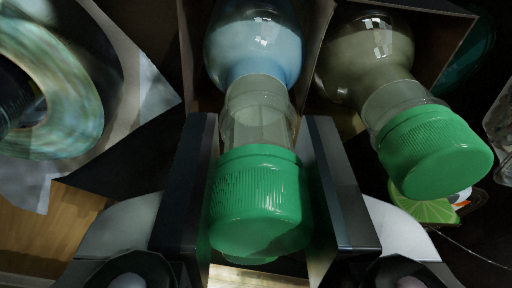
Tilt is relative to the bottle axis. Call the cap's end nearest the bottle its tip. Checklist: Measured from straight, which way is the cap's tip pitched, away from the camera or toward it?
The tip is pitched 4° toward the camera.
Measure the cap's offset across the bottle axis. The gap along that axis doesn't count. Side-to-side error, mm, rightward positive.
-0.6 mm
